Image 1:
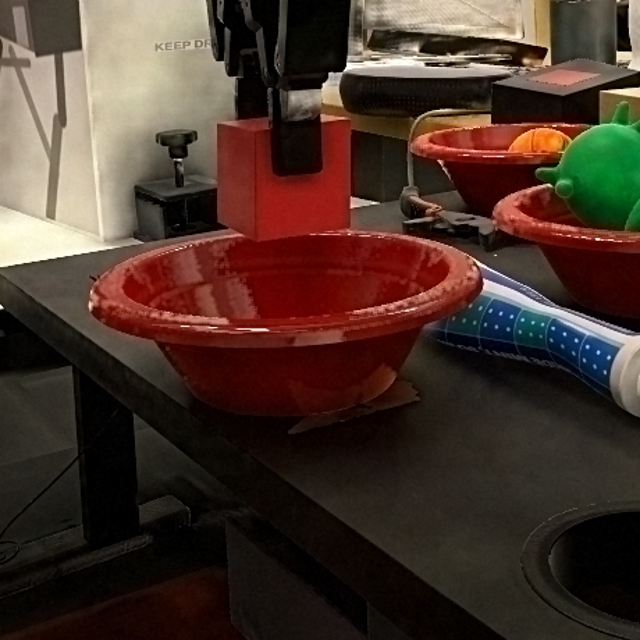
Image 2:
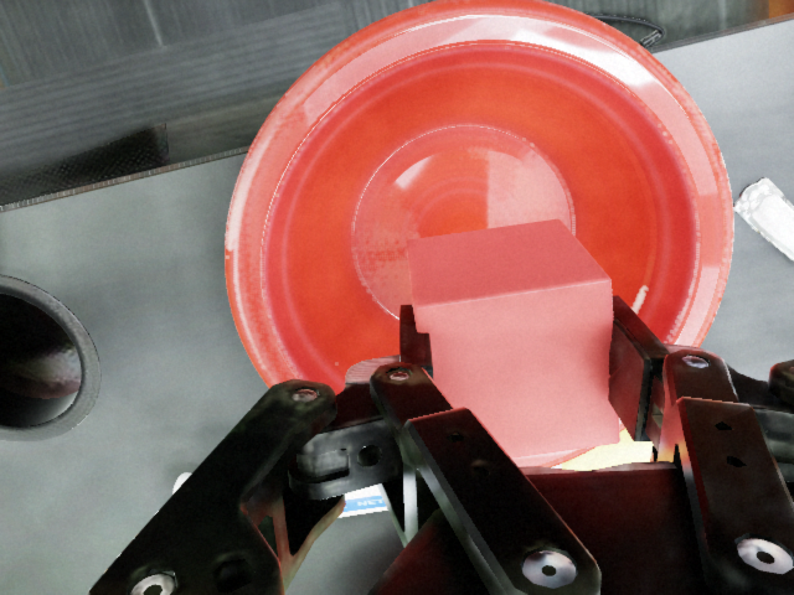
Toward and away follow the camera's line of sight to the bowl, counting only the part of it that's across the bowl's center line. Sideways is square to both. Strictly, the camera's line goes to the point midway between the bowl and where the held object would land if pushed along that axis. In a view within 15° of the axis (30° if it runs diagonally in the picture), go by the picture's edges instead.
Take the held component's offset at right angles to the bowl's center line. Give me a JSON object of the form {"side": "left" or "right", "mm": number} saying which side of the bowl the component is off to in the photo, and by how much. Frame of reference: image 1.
{"side": "left", "mm": 1.1}
